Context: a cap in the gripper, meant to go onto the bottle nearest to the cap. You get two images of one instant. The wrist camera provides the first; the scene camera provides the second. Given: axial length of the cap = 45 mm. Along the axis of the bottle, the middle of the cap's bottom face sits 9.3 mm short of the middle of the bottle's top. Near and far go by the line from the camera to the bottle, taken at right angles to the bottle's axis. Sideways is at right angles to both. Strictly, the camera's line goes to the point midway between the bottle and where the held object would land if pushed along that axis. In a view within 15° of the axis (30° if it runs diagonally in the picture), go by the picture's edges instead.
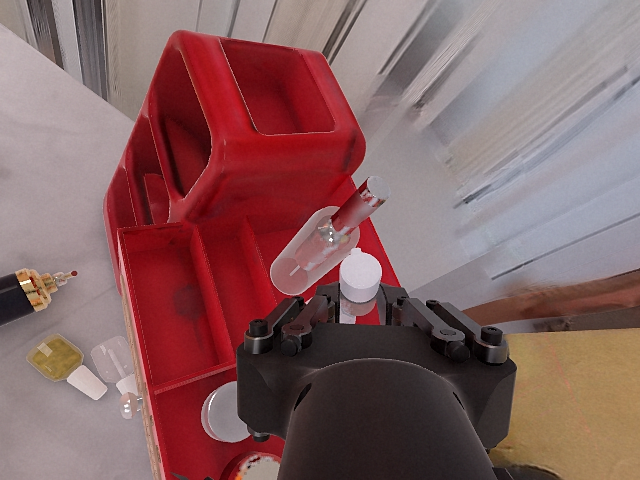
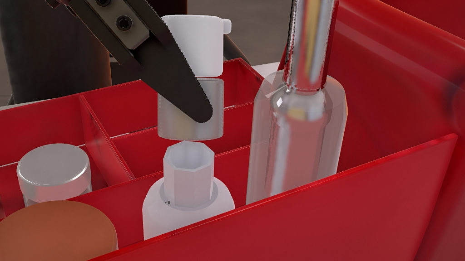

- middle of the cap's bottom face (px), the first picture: (357, 298)
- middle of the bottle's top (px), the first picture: (350, 303)
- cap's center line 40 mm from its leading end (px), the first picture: (360, 273)
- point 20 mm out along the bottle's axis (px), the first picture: (365, 294)
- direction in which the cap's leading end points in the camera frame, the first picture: [0.04, 0.51, 0.86]
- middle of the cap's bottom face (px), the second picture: (190, 136)
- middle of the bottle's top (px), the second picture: (189, 155)
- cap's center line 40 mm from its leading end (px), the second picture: (191, 30)
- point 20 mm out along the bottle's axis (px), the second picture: (189, 113)
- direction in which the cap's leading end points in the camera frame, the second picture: [-0.02, 0.99, 0.13]
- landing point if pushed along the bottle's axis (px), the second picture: (190, 155)
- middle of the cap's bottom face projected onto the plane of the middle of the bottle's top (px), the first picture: (350, 302)
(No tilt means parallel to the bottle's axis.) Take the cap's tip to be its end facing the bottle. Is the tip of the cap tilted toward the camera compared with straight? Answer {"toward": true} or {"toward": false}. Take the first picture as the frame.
{"toward": false}
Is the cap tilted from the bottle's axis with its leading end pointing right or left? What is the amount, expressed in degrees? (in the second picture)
0°
